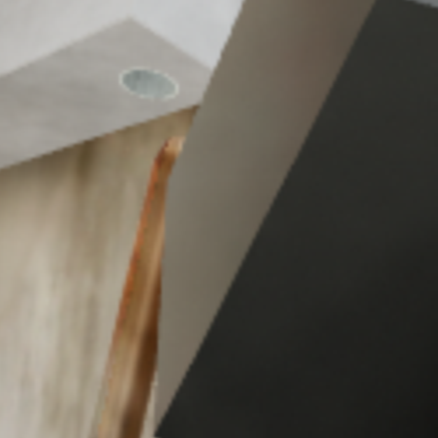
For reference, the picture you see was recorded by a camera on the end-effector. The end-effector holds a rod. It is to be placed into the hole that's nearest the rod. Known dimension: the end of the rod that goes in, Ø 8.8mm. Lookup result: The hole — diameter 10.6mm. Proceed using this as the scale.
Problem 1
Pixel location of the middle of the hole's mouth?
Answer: [148, 84]
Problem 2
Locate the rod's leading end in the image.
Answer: [181, 145]
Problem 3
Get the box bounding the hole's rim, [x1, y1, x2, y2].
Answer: [121, 70, 175, 97]
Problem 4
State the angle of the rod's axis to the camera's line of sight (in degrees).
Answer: 65
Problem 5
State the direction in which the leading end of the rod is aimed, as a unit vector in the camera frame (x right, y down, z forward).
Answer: [0.24, -0.92, 0.32]
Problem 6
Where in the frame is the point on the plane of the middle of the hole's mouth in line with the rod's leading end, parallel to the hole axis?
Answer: [193, 88]
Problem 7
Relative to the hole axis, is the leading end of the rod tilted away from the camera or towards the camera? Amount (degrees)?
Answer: 0 degrees
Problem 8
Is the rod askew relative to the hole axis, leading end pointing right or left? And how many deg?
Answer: 0 degrees
